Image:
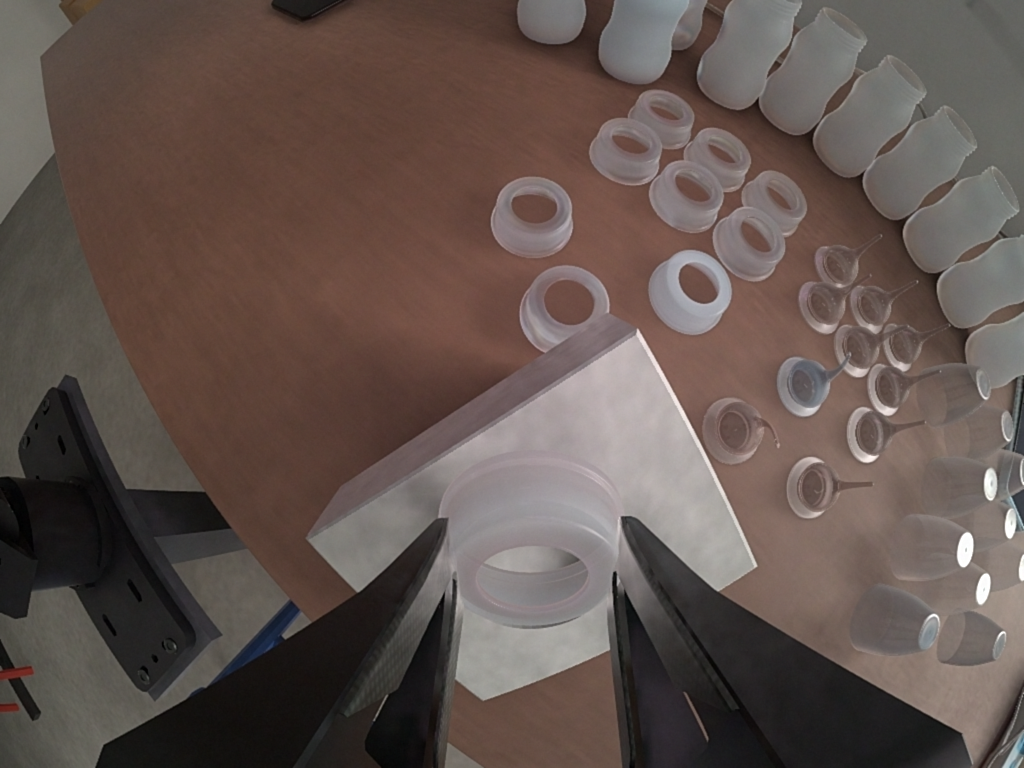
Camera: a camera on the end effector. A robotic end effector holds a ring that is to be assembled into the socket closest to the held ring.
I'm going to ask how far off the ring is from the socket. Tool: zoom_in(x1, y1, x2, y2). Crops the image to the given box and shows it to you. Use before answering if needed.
zoom_in(320, 210, 790, 680)
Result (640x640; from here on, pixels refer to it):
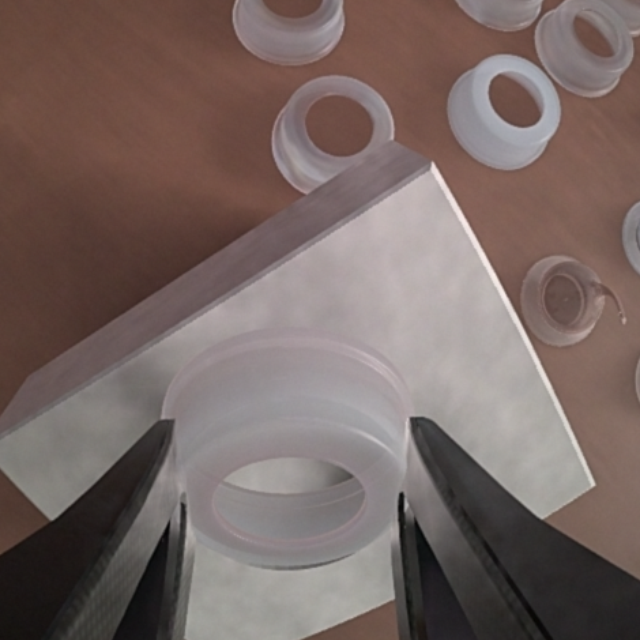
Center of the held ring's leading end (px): (287, 424)
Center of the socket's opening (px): (291, 493)
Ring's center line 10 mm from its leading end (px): (288, 467)
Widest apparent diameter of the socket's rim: 229 px
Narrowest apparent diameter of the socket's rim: 173 px
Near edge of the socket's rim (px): (283, 396)
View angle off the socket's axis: 40 deg
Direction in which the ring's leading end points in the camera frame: [0.01, -0.48, 0.88]
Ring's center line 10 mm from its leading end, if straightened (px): (290, 457)
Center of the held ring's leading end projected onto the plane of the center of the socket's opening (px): (286, 407)
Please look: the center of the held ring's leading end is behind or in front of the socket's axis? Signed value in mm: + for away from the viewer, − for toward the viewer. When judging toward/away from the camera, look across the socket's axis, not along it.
-20.9
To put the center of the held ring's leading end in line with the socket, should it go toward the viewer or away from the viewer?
Away
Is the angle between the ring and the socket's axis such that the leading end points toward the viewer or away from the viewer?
Toward
